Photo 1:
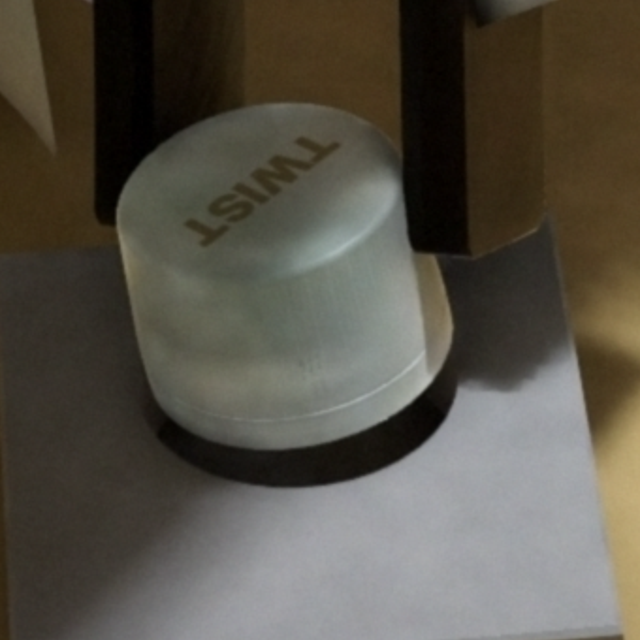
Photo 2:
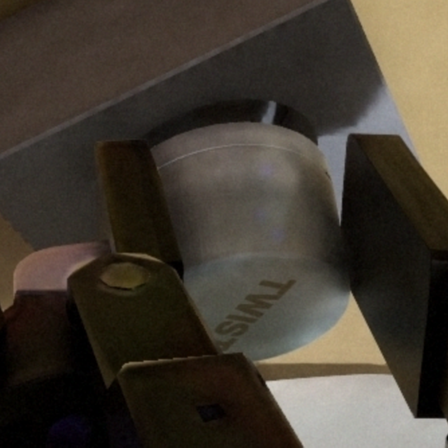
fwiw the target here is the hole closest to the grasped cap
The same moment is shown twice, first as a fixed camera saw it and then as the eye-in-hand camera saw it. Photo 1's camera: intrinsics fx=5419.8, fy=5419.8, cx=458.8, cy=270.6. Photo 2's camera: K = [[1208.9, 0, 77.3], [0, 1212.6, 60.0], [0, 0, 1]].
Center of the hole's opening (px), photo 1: (297, 380)
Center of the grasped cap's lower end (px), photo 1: (300, 347)
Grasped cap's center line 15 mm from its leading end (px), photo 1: (273, 237)
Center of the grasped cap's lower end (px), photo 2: (222, 189)
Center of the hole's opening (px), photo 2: (213, 172)
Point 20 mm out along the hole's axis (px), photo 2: (253, 279)
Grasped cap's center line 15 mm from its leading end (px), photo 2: (239, 273)
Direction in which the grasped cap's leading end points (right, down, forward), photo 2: [-0.08, -0.73, 0.68]
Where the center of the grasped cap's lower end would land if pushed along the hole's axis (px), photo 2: (215, 169)
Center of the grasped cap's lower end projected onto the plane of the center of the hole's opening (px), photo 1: (302, 375)

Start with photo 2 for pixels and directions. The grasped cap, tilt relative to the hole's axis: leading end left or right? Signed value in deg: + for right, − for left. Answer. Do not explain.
8

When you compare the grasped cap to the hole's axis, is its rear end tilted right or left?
Left
